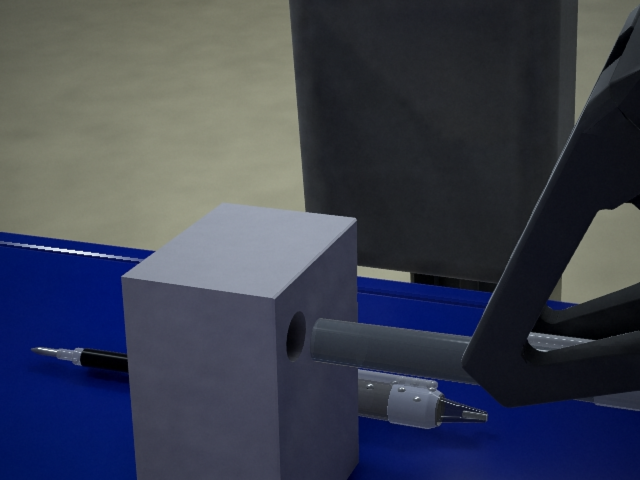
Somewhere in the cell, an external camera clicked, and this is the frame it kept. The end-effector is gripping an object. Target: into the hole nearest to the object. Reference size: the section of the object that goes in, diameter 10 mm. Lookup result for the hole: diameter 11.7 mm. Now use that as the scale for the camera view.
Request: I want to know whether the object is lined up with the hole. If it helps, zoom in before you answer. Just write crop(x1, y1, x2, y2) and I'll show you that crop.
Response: crop(260, 190, 510, 440)
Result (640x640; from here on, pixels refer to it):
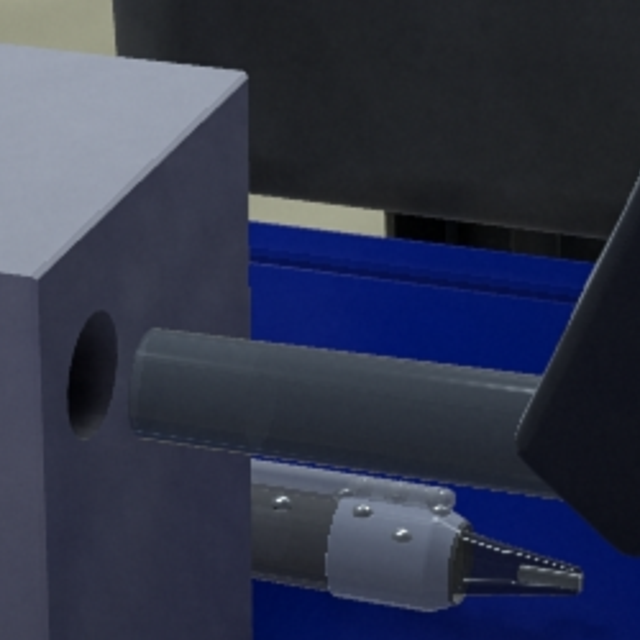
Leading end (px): (147, 383)
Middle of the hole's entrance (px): (92, 375)
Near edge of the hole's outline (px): (69, 371)
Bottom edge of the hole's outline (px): (82, 440)
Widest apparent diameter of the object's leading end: 110 px
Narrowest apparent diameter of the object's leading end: 36 px
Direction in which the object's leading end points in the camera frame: [-0.94, -0.10, 0.34]

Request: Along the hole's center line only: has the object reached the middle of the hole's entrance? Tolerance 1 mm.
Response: No
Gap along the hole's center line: 4.6 mm
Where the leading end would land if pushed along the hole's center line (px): (99, 376)
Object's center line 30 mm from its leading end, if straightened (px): (472, 432)

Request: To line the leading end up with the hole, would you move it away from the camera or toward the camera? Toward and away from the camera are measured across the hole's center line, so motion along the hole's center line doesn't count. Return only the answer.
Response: Toward

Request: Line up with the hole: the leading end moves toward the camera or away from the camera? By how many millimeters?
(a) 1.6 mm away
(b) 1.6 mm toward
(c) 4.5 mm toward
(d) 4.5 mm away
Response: b

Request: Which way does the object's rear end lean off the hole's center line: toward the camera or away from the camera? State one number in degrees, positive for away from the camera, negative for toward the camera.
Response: 0.4

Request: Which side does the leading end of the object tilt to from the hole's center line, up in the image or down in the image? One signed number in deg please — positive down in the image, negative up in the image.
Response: 1.0
